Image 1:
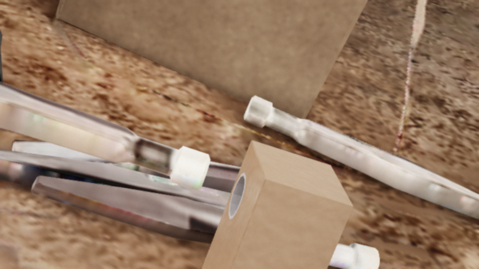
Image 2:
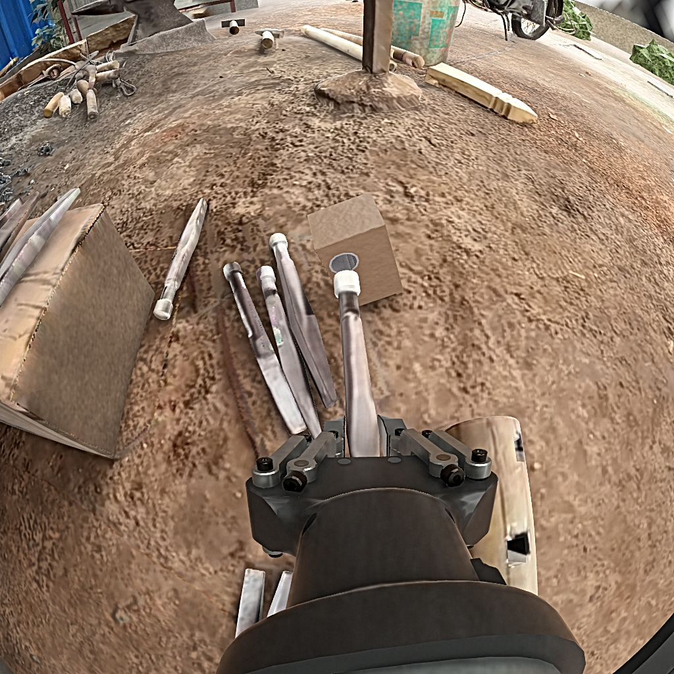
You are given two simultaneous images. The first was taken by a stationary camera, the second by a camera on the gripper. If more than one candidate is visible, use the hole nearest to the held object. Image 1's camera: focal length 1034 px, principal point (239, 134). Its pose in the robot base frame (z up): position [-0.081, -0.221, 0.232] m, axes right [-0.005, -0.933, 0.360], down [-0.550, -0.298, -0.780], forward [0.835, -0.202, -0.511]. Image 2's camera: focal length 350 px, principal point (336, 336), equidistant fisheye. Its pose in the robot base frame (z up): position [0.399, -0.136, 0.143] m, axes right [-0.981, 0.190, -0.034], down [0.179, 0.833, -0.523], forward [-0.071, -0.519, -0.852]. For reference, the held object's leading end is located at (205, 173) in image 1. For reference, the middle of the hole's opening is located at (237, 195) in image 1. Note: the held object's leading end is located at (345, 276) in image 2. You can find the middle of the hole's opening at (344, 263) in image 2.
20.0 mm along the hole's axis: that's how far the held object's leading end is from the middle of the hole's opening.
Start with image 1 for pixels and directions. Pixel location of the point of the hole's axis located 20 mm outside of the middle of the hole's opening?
(201, 185)
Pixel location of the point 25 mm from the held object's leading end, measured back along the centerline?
(160, 158)
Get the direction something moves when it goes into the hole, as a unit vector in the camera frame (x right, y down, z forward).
[0.93, 0.30, 0.20]
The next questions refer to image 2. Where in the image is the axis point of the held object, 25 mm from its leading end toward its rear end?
(348, 301)
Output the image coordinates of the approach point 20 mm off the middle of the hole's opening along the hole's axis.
(349, 280)
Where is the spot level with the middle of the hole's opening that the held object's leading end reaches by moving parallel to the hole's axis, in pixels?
(340, 259)
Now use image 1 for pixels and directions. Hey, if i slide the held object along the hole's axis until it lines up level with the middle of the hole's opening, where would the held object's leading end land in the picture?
(241, 184)
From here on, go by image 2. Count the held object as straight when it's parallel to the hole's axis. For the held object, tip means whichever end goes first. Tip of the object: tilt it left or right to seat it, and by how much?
Left by 8°
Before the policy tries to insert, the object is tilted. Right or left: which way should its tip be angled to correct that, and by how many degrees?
Left, 8 degrees
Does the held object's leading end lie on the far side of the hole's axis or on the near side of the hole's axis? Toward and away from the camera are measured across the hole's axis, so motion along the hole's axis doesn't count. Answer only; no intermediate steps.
near side
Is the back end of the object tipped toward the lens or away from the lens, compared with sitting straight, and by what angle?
Away from the lens, 2°
